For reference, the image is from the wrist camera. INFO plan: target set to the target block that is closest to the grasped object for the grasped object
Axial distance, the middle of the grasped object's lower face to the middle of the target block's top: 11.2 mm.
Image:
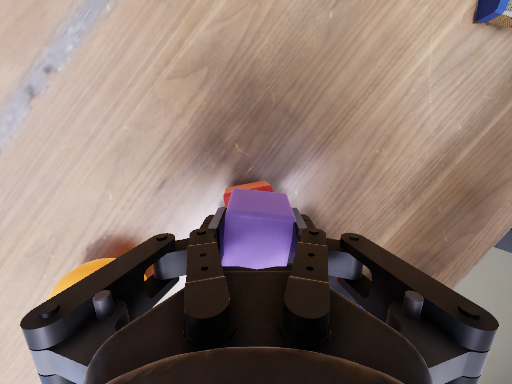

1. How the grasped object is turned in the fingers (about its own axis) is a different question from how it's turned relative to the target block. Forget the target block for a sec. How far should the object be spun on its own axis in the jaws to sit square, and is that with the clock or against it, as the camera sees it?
7 degrees against the clock

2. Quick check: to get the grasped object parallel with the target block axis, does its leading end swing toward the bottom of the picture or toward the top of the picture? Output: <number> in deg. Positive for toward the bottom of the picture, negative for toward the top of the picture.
12

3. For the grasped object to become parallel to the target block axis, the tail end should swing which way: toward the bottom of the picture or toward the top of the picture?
up

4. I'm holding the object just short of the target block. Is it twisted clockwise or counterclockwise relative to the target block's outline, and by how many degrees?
Clockwise, 17 degrees.

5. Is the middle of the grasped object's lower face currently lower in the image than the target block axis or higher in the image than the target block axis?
higher

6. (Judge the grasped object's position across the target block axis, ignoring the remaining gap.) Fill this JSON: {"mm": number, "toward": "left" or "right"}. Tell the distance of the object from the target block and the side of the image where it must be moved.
{"mm": 3.0, "toward": "left"}

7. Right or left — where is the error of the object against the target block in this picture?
Right

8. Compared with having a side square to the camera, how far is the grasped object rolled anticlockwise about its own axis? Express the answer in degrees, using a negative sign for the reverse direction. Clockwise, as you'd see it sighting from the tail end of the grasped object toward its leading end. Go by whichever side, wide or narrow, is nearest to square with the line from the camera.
-8

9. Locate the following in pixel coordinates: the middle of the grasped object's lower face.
x=256, y=214

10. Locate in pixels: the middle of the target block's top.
x=252, y=213

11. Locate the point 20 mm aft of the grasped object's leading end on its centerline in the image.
x=257, y=227

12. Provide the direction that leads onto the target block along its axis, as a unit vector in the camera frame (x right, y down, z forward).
[-0.09, -0.15, 0.99]

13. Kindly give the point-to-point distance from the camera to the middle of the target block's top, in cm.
18.5 cm

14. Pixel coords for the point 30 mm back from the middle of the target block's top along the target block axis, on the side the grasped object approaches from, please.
x=255, y=224

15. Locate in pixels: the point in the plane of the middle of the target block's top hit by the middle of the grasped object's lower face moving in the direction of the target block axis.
x=255, y=211

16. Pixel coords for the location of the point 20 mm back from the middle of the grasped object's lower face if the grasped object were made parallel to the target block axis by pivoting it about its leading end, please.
x=259, y=221
